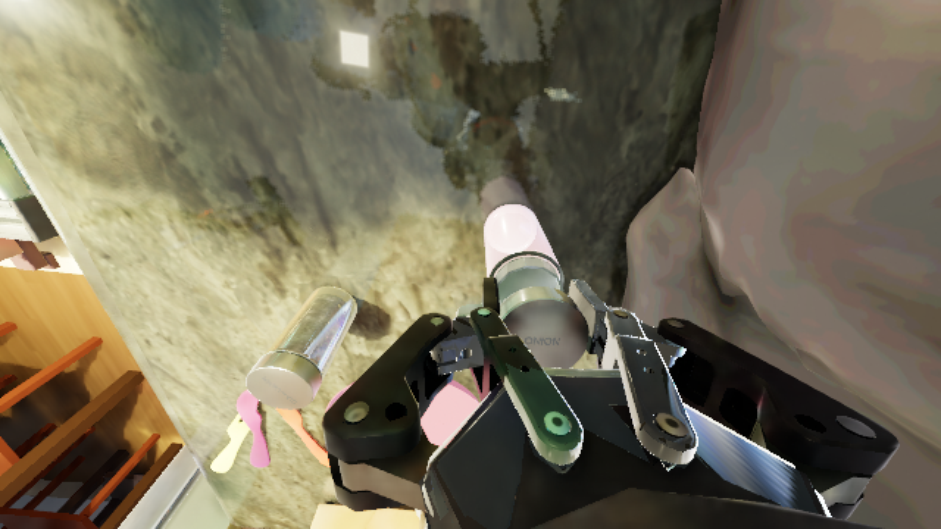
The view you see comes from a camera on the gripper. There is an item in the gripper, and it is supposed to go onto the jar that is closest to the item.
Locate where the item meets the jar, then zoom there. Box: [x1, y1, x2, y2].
[430, 200, 610, 380]
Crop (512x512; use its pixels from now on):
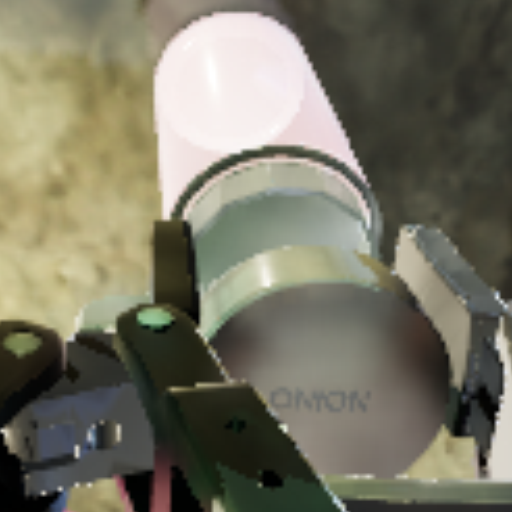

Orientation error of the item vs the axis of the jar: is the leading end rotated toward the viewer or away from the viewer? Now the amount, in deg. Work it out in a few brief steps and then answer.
If it were straight, the item would be seen about 43° from end-on
It's seen about 34° from end-on
Its back end leans 43 - 34 = 9° toward the viewer, so its leading end points away from the viewer
=> Away, 9°

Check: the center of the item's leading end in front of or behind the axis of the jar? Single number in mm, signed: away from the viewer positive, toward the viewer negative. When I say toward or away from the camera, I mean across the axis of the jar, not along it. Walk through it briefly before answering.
Leading end at x=303, y=356, jar at x=280, y=270
Gap along the axis ≈ 18.6 mm
Pushed straight on, it lands at x=286, y=291
Its miss has a component of 21.4 px away from the viewer
Scale that way ≈ 4.16 px/mm
Offset = 21.4 / 4.16 = 5.1 mm
=> 5.1

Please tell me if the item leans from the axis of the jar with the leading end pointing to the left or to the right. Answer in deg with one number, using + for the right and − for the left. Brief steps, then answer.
Leading end at x=303, y=356
10 mm back along its center line: x=315, y=388
If it were straight, that would be at x=314, y=397
The difference has a component of 2.7 px to the right
At about 6.15 px/mm, that's 2.7 / 6.15 = 0.4 mm
Its back end leans asin(0.4 / 10) = 2° that way, so its leading end points to the left
=> -2

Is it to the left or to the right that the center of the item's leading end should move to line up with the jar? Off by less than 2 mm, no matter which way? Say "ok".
ok
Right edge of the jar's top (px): x=379, y=246
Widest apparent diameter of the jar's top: 197 px
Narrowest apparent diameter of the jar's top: 156 px
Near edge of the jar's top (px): x=259, y=189
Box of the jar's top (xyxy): [182, 186, 378, 345]
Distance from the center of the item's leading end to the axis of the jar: 5.2 mm
